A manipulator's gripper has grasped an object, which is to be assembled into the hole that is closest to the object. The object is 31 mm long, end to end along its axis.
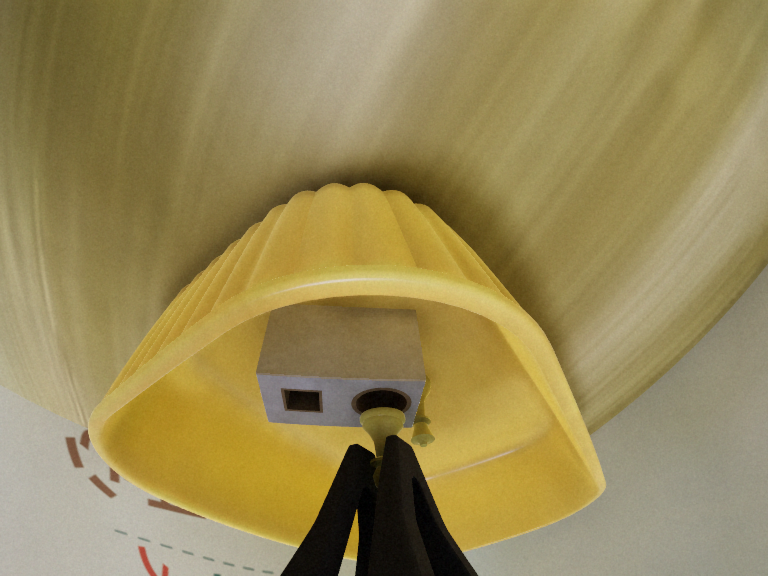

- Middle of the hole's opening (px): (381, 404)
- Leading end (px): (382, 416)
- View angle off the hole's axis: 56 degrees
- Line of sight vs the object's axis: 64 degrees
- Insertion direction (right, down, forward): [-0.04, -0.63, 0.78]
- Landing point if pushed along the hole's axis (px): (382, 410)
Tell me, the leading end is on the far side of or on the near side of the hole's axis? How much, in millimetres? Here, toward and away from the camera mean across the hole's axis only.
Far side, 4 mm
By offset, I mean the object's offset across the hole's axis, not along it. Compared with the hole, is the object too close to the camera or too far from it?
Too far
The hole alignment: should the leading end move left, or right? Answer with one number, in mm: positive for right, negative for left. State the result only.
0
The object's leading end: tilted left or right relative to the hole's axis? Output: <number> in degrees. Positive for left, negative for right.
0
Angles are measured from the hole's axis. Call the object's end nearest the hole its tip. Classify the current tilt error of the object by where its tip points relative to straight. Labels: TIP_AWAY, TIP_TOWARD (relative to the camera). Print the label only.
TIP_TOWARD
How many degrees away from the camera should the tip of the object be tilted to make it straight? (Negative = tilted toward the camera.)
5°
